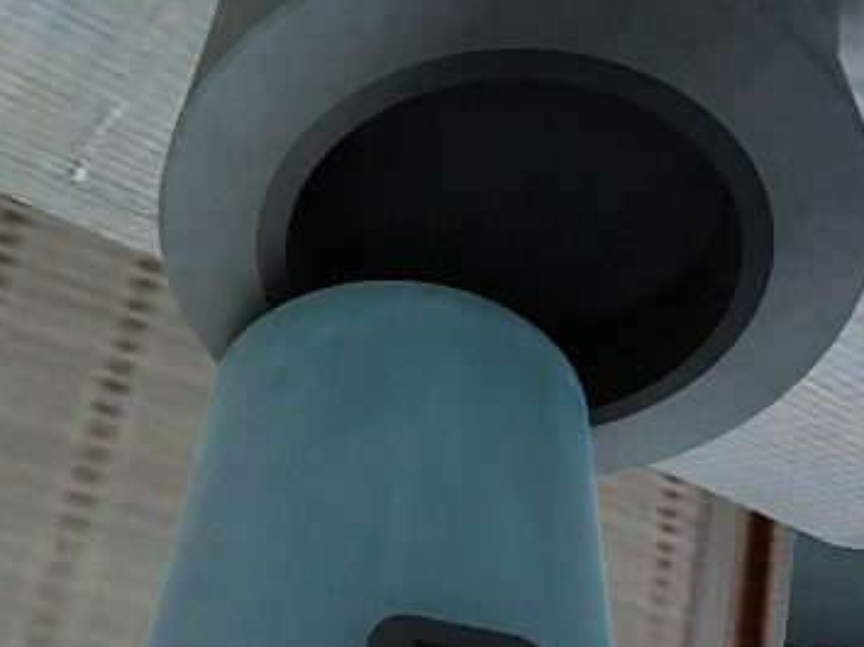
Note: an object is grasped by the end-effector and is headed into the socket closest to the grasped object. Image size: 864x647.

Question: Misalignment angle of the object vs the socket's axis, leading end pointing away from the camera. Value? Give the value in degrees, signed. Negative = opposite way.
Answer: +0.9
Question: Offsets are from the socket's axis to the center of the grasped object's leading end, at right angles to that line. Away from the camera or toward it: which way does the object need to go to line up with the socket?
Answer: toward
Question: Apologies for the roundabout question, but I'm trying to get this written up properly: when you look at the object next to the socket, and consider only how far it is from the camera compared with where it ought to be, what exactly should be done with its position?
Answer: Move it closer to the camera
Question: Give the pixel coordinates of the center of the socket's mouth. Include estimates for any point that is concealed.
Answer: (510, 273)
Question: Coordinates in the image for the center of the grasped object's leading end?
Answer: (399, 409)
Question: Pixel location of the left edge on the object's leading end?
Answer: (220, 403)
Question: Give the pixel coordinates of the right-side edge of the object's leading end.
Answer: (579, 416)
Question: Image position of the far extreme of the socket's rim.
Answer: (497, 420)
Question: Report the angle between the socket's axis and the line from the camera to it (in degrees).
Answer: 42.2°
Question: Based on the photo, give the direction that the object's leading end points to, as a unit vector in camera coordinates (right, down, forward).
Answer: [0.04, -0.70, 0.72]
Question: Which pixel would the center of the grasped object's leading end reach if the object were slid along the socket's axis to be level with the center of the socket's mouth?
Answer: (399, 401)
